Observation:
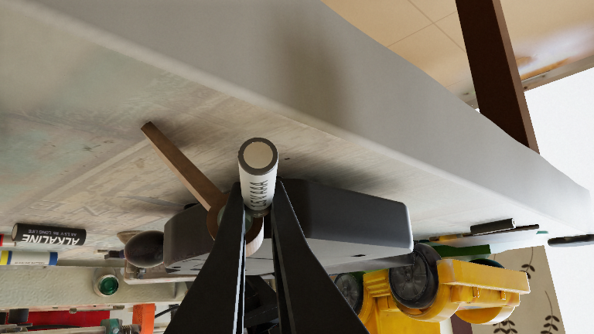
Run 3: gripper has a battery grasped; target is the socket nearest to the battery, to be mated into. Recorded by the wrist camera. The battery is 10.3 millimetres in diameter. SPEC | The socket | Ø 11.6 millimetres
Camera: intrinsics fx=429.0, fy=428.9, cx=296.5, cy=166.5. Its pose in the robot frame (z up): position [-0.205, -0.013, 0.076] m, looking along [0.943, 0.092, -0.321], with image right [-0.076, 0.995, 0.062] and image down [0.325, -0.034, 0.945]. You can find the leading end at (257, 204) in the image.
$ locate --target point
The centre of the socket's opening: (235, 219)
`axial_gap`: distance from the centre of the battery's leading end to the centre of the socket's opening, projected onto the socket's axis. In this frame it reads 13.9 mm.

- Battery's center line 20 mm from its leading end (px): (257, 186)
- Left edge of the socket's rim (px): (219, 218)
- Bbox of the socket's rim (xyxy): [219, 204, 250, 234]
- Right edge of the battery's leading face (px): (272, 205)
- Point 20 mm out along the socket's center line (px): (231, 206)
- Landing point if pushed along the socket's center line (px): (258, 213)
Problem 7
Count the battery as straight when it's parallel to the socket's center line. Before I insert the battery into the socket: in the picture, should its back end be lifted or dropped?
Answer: Dropped
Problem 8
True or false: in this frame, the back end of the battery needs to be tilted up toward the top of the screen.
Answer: False
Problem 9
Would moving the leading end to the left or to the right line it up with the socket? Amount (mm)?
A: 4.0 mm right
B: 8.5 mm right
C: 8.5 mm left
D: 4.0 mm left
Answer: C
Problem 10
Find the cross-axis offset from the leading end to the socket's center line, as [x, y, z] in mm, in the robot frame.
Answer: [0.0, -8.6, 1.7]
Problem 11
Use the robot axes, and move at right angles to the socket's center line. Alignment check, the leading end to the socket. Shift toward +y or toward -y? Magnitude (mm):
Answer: 8.6 mm -y
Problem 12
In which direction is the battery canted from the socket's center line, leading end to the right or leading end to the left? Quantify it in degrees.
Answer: 1° left
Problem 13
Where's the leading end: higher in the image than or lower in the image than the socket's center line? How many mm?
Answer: 2.2 mm higher
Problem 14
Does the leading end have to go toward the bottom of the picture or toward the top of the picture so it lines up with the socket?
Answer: Down
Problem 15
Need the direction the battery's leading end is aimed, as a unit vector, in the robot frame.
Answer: [1.00, -0.01, 0.05]
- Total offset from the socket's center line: 8.8 mm
